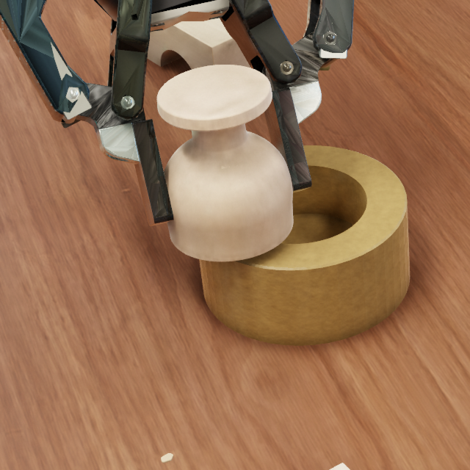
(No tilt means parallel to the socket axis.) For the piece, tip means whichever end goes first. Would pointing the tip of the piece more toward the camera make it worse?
Yes

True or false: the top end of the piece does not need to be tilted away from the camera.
True

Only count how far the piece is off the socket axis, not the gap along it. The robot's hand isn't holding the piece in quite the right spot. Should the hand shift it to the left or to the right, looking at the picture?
It should shift it to the right.

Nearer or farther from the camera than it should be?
nearer

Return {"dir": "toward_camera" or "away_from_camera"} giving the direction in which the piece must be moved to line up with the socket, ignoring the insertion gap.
{"dir": "away_from_camera"}
